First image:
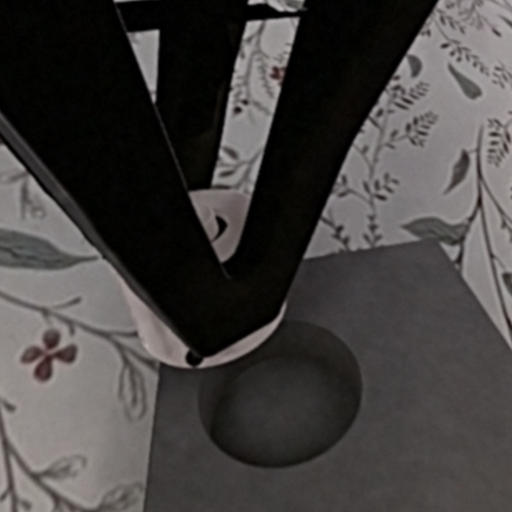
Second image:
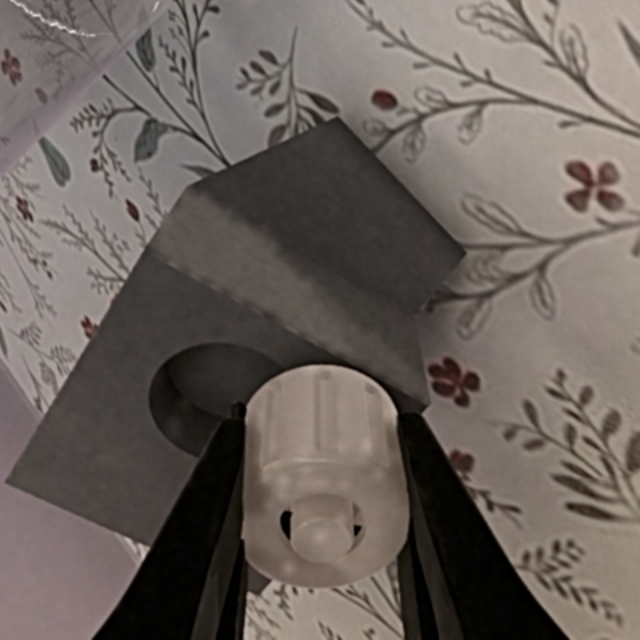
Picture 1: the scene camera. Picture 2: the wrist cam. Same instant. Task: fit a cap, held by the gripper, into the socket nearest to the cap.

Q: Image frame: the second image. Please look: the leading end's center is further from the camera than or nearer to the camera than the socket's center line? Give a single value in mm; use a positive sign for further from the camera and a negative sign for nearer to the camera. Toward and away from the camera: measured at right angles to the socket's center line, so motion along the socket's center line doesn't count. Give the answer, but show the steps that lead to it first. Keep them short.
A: The second image: leading end at (320, 430), socket at (224, 405)
The first image: leading end at (214, 306), socket at (280, 382)
Let g be the gap along the axis, d the offset away from the second image's camera, and s the offset to the right in the second image
s ≈ 18.1 mm
In the second image it looks 0.4 mm out along the axis: 0.7 g + 0.71 d - 0.08 s = 0.4
In the first image it looks -10.3 mm across the axis (right is positive): 0.92 d - 0.39 s = -10.3
Solving: g = 6.2 mm, d = -3.5 mm
=> -3.5

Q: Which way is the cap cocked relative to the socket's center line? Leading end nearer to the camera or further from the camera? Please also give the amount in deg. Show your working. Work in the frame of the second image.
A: If it were straight, the cap would be seen about 45° from end-on
It's seen about 44° from end-on
Its back end leans 45 - 44 = 1° nearer to the camera, so its leading end points further from the camera
=> further, 1 degree

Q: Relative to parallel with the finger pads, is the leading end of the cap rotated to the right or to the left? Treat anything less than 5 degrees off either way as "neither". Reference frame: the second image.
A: neither

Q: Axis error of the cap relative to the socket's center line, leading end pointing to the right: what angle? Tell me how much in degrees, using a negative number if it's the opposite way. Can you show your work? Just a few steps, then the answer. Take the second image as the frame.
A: Leading end at (320, 430)
20 mm back along its center line: (322, 535)
If it were straight, that would be at (314, 537)
The difference has a component of 6.9 px to the right
At about 6.82 px/mm, that's 6.9 / 6.82 = 1.0 mm
Its back end leans asin(1.0 / 20) = 3° that way, so its leading end points to the left
=> -3
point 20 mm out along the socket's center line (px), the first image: (268, 304)
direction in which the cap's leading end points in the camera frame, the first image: [0.10, 0.83, 0.55]
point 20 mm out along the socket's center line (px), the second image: (199, 500)
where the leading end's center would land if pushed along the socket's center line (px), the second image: (321, 405)
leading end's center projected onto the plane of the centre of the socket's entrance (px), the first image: (219, 327)

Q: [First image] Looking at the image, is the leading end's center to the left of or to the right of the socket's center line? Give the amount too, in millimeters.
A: left, 8.8 mm

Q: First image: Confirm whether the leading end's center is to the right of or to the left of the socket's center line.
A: left
